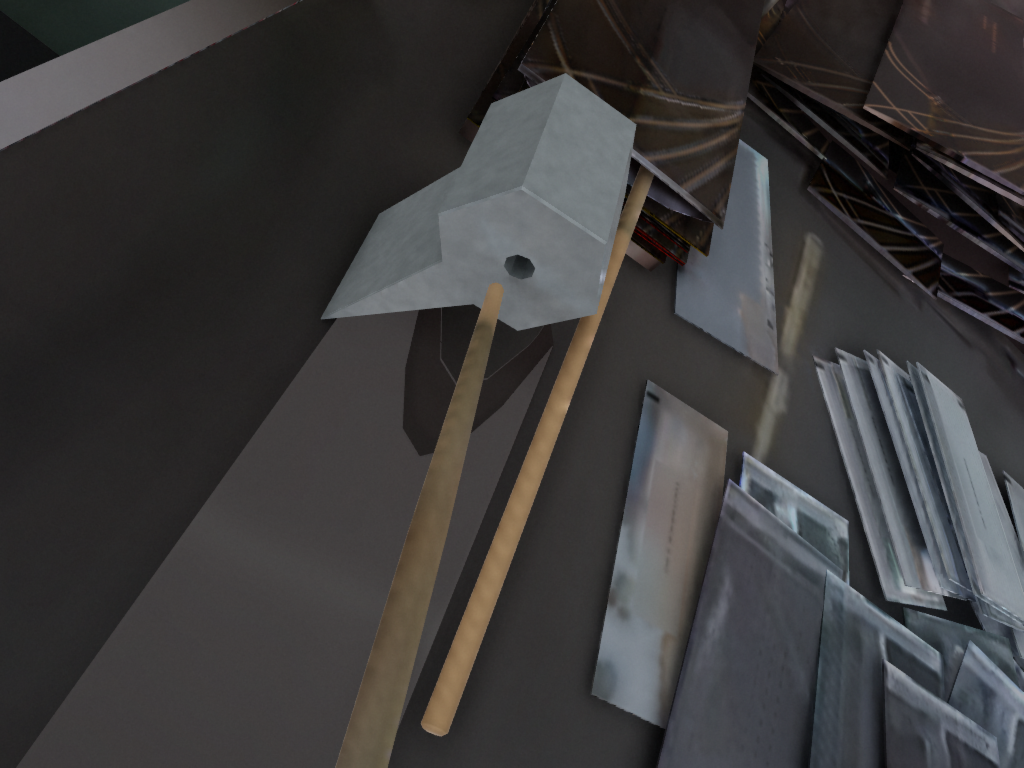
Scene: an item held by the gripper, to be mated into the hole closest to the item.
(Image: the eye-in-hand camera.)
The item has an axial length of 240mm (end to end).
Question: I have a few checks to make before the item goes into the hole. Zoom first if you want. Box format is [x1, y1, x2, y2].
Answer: [400, 190, 630, 420]
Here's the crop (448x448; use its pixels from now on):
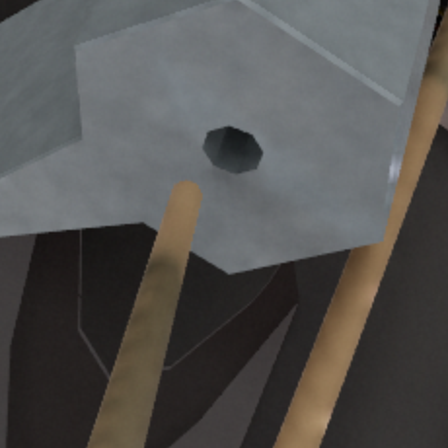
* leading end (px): (188, 189)
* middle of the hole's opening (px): (232, 150)
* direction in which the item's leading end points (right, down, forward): [0.13, -0.63, 0.77]
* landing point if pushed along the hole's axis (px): (205, 142)
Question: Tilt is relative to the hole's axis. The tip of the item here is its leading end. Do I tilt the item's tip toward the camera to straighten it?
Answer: Yes.
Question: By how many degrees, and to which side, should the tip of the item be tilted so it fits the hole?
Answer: 3° to the right
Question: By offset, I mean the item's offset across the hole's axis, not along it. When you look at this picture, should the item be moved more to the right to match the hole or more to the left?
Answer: right
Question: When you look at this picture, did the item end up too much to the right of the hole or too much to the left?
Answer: left
